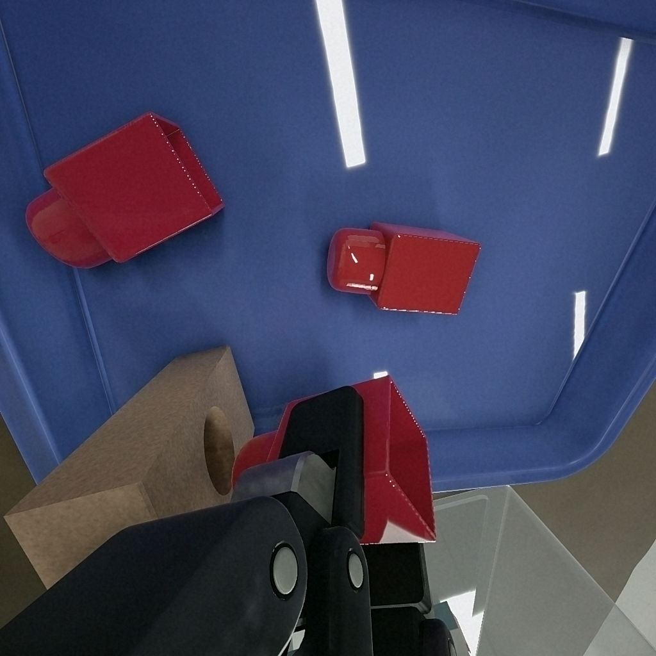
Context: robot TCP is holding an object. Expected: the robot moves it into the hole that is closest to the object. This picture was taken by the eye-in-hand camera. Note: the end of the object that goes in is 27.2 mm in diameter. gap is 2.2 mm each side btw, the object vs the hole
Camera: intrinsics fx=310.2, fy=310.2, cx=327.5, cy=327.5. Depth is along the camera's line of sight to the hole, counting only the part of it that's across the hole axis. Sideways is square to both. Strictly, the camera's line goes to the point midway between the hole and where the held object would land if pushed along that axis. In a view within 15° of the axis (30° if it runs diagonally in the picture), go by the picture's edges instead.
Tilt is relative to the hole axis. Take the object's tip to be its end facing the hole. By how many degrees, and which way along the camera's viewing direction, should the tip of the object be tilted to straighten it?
29° toward the camera
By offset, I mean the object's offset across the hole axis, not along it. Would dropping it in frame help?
No
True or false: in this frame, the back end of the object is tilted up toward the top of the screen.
False
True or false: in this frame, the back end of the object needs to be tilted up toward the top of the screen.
True
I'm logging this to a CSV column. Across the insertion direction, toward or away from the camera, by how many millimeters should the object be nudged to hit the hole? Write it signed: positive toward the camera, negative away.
-5.5
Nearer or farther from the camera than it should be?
nearer
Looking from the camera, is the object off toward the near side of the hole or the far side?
Near side
